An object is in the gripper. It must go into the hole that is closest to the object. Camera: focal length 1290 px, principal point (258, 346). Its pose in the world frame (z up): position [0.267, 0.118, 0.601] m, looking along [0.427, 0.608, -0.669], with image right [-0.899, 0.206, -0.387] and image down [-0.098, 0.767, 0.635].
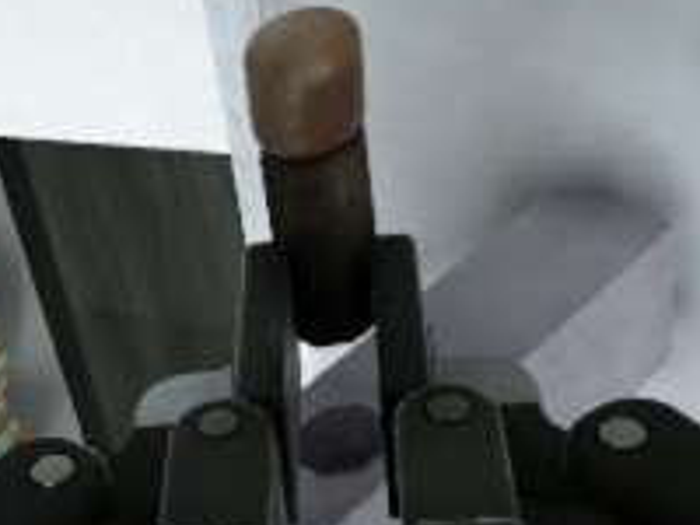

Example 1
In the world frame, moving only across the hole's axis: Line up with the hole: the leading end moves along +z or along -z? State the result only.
+z
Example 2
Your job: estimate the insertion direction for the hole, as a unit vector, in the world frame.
[0.05, 1.00, 0.00]
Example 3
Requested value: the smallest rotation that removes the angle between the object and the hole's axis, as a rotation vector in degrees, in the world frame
[0, 0, 0]
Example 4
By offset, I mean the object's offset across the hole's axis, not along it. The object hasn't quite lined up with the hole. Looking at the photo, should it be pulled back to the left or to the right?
It should be pulled back to the left.
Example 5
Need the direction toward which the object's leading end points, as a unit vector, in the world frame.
[0.05, 1.00, 0.01]
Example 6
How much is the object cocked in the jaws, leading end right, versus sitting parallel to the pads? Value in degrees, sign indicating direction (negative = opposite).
3
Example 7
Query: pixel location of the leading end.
(336, 322)
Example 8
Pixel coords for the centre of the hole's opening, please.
(340, 438)
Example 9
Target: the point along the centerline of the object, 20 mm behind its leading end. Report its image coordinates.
(319, 209)
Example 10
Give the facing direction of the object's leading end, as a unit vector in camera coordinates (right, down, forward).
[0.15, 0.76, 0.63]
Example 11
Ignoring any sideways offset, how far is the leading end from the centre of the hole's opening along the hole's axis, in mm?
22.0 mm
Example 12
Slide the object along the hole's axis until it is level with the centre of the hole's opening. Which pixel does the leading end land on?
(353, 429)
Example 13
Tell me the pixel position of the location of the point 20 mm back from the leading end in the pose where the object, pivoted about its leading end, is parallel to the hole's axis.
(318, 210)
